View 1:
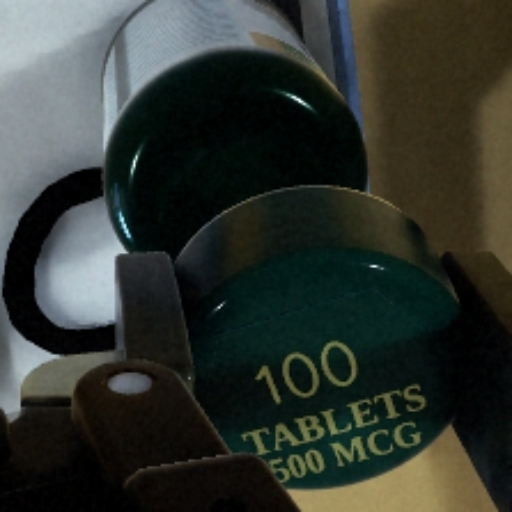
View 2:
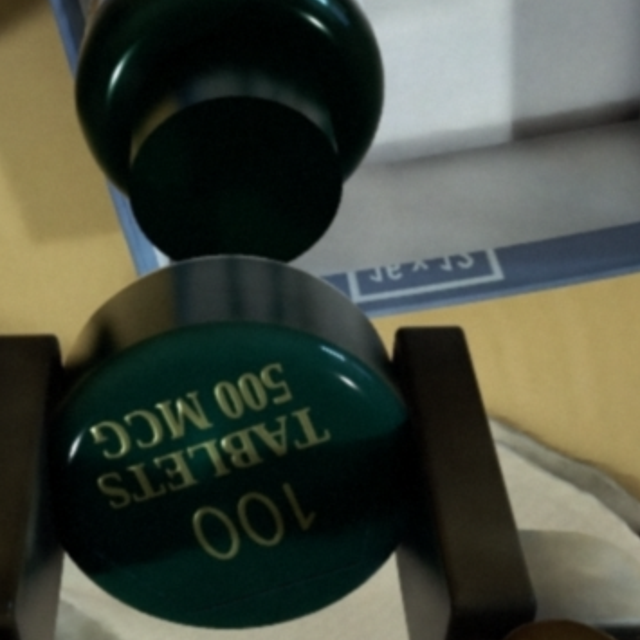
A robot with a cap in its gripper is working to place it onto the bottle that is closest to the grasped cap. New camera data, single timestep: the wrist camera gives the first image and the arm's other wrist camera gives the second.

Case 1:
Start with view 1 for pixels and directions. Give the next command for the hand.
Tilt the cap's rear end 4 degrees right and 11 degrees toward the camera, pivoting on its leading end. Shift the cap 3.7 mm left and 2.9 mm away from the camera. Then slide it straight on.
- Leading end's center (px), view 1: (302, 304)
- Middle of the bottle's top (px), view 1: (251, 230)
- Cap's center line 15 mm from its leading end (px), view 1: (318, 371)
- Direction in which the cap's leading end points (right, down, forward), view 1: [-0.03, -0.55, 0.84]
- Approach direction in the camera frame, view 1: [-0.03, -0.37, 0.93]
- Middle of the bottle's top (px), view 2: (235, 191)
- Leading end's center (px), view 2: (226, 402)
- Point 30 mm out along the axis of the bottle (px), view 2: (244, 327)
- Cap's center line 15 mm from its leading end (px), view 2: (231, 481)
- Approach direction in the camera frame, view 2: [-0.01, -0.63, 0.77]
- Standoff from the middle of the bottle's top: 39.0 mm
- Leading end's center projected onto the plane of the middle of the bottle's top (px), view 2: (218, 214)
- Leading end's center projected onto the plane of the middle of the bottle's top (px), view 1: (267, 209)
